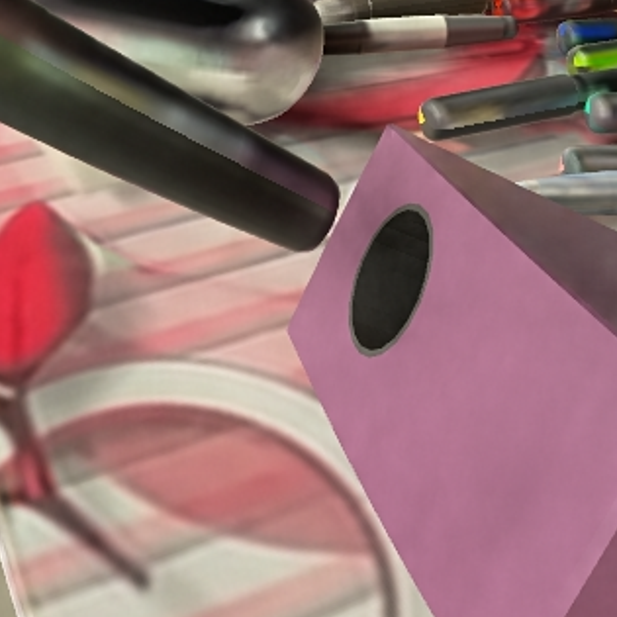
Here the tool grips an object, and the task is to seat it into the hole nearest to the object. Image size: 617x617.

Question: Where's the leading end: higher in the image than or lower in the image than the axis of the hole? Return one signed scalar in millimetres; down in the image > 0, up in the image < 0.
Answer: -3
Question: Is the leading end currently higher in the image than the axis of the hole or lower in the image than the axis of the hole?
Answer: Higher
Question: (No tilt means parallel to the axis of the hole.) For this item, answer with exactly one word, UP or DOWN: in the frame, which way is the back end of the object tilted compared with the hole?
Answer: UP
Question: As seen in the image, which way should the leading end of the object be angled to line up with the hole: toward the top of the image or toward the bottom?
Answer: top
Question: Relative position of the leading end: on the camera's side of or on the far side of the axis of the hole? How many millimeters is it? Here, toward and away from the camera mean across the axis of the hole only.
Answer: 1 mm to the camera's side
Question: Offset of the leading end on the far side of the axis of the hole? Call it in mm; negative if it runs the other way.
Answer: -1
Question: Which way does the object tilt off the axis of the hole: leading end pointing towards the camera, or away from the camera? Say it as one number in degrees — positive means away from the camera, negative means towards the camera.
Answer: 0
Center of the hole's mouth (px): (388, 279)
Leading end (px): (324, 219)
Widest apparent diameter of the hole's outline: 146 px
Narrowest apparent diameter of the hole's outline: 64 px
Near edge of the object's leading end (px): (340, 224)
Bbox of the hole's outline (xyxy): [352, 210, 429, 349]
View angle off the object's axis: 68 degrees
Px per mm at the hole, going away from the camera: 4.9
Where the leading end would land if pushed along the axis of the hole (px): (404, 251)
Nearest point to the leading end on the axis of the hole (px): (309, 249)
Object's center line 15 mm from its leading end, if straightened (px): (167, 153)
